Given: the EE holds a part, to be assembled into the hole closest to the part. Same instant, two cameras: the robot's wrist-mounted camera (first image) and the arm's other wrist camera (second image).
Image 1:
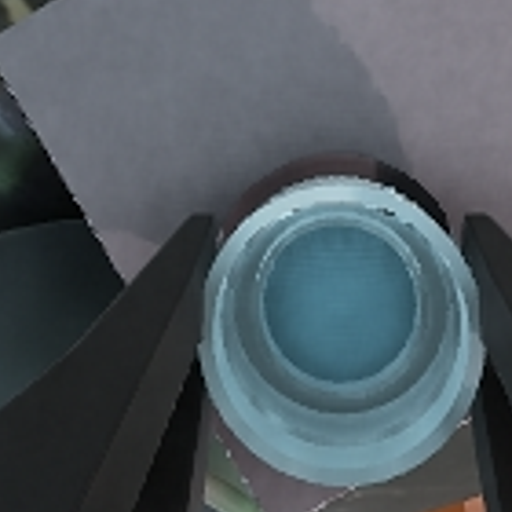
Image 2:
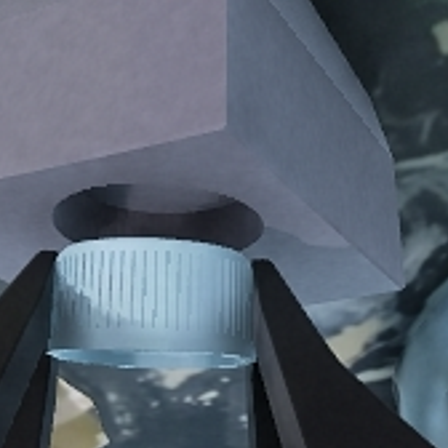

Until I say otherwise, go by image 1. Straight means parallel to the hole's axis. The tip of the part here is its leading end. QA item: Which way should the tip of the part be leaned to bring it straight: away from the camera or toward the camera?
The tip should be leaned 8° toward the camera.
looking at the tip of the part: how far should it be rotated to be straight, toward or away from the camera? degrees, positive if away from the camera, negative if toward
-8°
